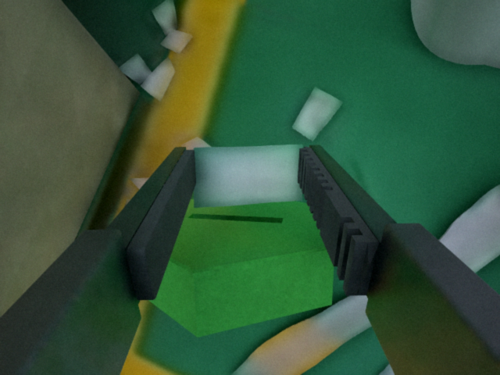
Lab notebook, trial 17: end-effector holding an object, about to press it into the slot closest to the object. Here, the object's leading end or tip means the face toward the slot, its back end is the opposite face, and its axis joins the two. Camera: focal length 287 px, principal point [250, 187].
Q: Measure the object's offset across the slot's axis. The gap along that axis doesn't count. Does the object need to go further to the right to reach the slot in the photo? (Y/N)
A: N
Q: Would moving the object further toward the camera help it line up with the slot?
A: No
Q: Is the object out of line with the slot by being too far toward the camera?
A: Yes
